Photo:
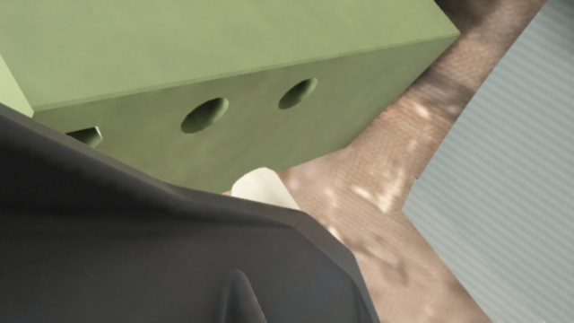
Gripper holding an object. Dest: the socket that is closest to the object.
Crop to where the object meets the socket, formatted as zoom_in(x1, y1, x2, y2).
zoom_in(150, 80, 290, 220)
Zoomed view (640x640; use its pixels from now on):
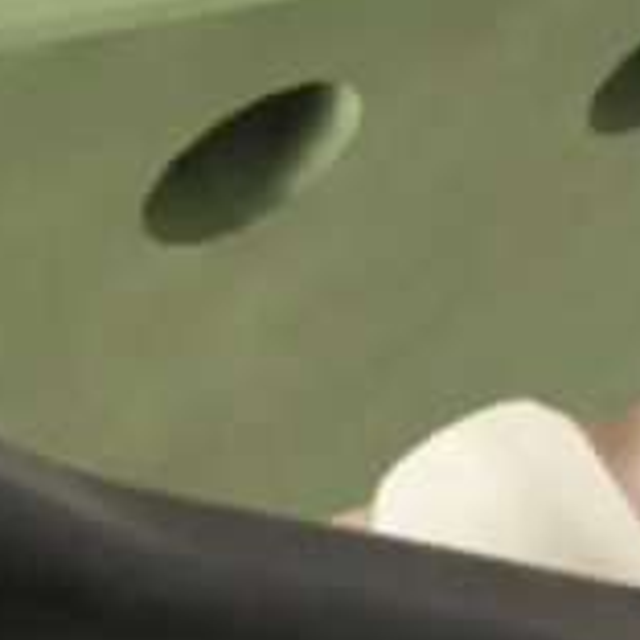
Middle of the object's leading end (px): (449, 443)
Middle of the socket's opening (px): (252, 165)
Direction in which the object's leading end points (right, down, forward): [-0.54, -0.81, 0.22]
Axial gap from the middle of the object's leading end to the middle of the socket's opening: 12.0 mm
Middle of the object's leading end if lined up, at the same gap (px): (434, 437)
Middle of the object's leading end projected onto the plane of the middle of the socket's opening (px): (269, 176)

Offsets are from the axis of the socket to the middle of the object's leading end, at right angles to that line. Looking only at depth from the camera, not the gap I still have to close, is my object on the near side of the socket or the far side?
It's on the far side.

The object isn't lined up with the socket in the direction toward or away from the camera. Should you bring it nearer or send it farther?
Nearer

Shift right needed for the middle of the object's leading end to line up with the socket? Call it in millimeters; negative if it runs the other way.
-0.3
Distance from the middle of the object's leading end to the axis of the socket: 1.8 mm
